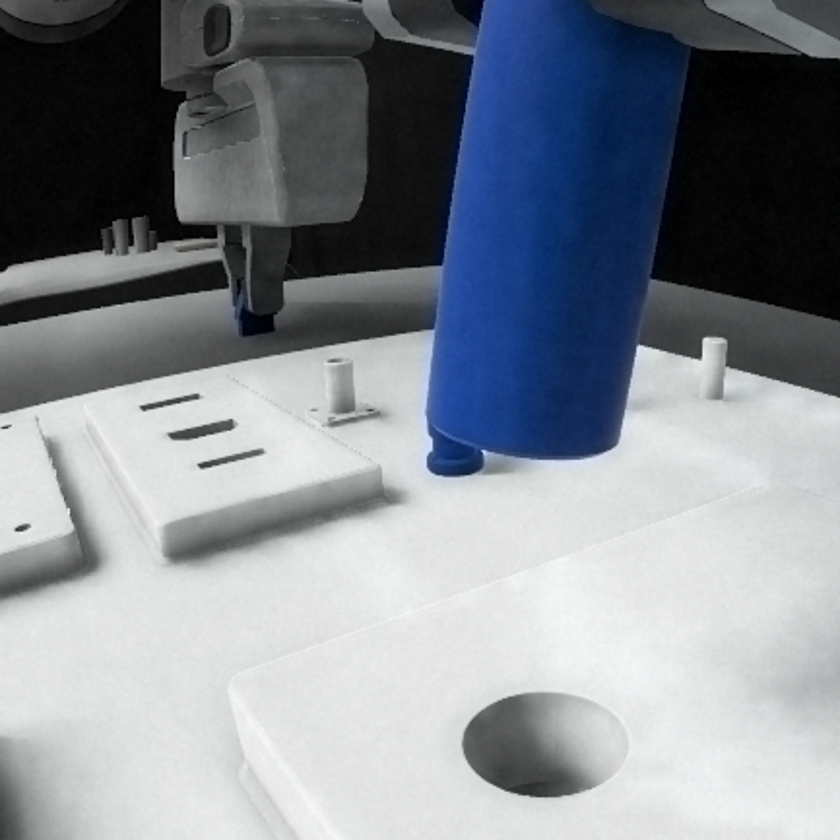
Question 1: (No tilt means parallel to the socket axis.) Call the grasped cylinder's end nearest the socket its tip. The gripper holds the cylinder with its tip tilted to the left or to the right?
The tip is tilted to the left.
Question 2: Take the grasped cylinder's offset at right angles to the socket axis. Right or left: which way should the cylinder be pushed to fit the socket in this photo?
It should be pushed to the right.
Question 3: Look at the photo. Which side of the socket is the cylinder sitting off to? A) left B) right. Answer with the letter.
A
